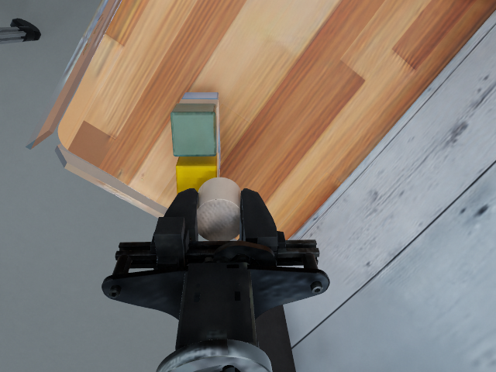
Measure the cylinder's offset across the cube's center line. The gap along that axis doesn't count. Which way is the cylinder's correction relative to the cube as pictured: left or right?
Left
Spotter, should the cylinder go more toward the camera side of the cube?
No
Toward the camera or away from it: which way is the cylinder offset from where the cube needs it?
Toward
